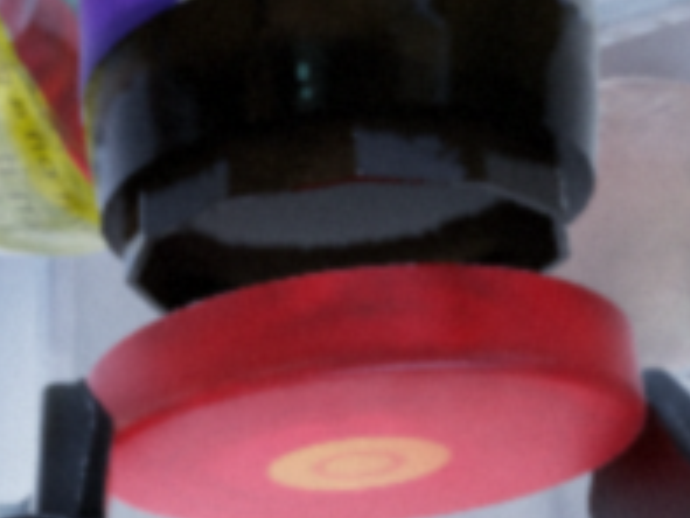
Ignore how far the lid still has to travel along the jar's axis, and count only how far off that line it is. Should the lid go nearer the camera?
No

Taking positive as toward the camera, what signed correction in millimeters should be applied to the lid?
-11.1 mm

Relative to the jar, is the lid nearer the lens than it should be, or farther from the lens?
Nearer

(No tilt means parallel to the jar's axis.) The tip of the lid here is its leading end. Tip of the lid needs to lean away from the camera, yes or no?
No

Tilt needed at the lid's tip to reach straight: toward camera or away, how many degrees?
Toward, 4°

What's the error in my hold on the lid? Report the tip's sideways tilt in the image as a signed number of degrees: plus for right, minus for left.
-2°
